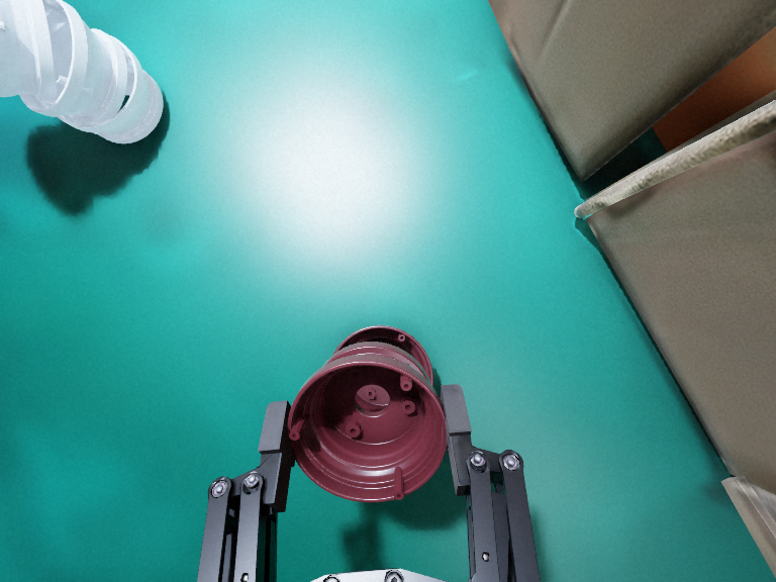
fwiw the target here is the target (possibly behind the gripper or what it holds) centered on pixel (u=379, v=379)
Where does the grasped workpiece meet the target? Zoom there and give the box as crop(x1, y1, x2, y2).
crop(280, 270, 530, 520)
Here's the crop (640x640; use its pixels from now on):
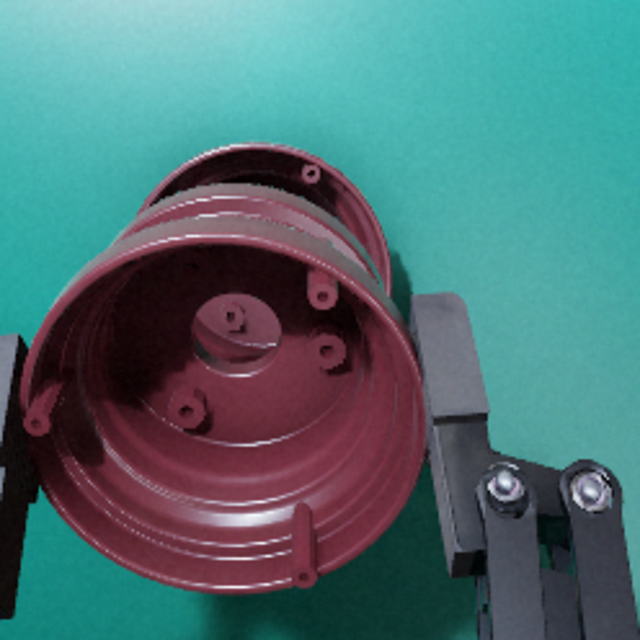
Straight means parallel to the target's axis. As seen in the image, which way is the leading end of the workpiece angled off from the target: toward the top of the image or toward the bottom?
top
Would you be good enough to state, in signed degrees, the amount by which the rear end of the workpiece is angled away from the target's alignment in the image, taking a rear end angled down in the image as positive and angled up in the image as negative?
+16°
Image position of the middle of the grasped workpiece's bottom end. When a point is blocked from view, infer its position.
(238, 323)
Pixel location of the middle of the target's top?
(255, 279)
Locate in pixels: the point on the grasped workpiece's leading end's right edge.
(389, 325)
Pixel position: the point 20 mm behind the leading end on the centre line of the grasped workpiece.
(227, 393)
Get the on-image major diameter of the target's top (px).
278
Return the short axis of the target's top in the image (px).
269
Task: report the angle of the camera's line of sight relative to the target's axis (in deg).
13
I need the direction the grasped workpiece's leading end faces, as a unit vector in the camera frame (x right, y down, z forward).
[0.04, -0.23, 0.97]
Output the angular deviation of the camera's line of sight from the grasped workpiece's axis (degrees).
31
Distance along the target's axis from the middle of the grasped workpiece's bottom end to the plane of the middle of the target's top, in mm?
Can't tell exactly when looking along the axis: probably 29 to 50 mm. A look from the side would help.
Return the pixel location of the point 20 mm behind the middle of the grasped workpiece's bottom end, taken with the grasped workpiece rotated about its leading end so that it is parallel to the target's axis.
(226, 359)
